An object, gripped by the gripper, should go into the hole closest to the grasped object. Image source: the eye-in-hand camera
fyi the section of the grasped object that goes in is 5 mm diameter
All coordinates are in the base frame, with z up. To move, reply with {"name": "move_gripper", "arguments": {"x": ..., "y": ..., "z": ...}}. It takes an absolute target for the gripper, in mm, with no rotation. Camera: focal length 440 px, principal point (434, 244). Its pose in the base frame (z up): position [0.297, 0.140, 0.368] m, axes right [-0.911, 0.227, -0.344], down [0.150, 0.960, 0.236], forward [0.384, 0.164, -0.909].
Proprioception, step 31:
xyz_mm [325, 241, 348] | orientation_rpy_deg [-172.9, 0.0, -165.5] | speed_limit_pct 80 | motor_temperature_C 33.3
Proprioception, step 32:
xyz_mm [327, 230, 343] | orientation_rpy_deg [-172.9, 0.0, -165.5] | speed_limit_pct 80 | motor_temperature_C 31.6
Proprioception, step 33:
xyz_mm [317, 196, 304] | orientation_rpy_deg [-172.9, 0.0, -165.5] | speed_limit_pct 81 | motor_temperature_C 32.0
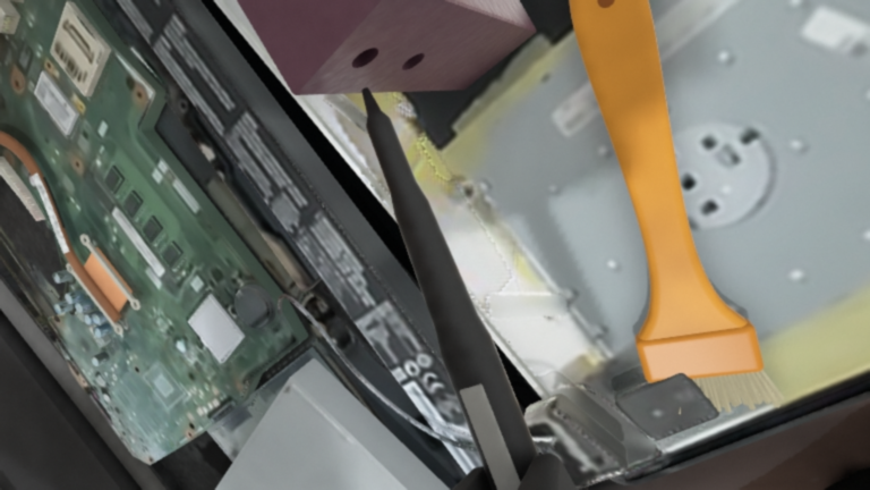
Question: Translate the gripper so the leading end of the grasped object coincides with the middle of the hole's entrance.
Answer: {"name": "move_gripper", "arguments": {"x": 316, "y": 190, "z": 303}}
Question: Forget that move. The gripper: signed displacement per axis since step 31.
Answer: [-8, -45, -44]
